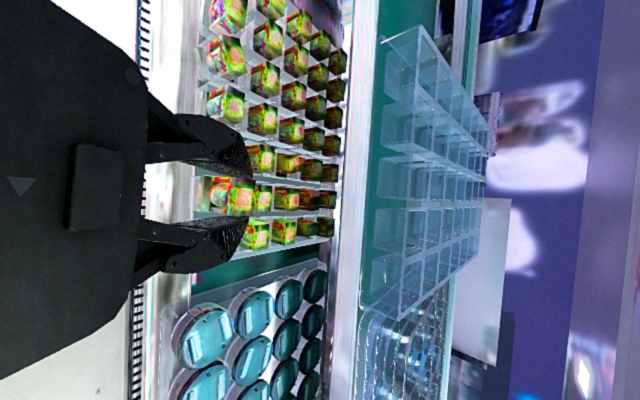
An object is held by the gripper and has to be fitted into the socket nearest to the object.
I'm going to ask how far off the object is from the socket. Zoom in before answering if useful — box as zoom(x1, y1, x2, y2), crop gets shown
zoom(130, 140, 260, 270)
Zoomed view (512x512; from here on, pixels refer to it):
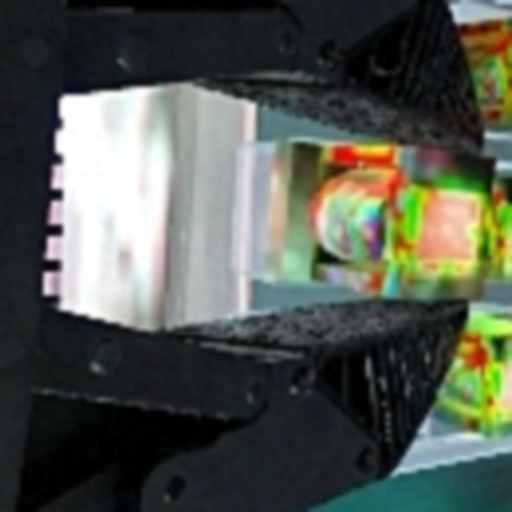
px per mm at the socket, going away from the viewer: 3.5

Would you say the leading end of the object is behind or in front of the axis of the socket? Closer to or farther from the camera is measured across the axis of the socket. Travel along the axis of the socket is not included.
in front
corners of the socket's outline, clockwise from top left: (282, 136), (424, 152), (415, 287), (273, 290)
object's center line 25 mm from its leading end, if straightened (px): (385, 218)

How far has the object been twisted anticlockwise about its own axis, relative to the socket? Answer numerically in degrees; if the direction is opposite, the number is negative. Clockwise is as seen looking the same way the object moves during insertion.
-1
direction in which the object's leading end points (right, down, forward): [-0.78, -0.07, 0.62]
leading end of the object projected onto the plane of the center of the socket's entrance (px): (299, 208)
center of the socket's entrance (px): (353, 217)
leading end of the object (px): (333, 212)
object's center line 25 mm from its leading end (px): (385, 218)

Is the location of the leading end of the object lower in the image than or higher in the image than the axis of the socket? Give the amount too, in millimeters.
1 mm higher

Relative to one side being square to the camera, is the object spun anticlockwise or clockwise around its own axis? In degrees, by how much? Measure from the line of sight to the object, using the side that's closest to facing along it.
2 deg anticlockwise
